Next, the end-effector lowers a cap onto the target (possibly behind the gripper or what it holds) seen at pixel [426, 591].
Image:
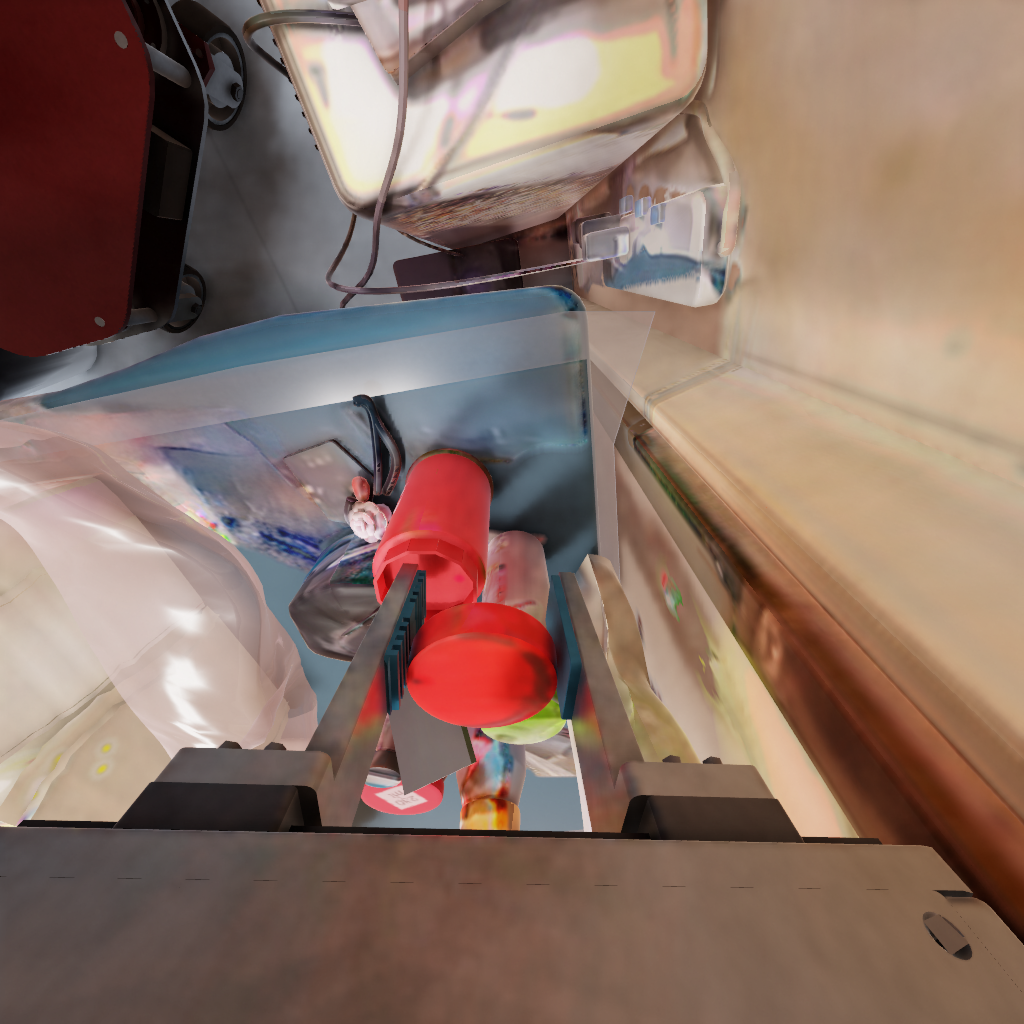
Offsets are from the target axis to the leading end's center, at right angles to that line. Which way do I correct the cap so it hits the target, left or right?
left

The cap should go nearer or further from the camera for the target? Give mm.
Further, 5 mm.

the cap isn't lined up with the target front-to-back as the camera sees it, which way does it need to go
back, away from the camera
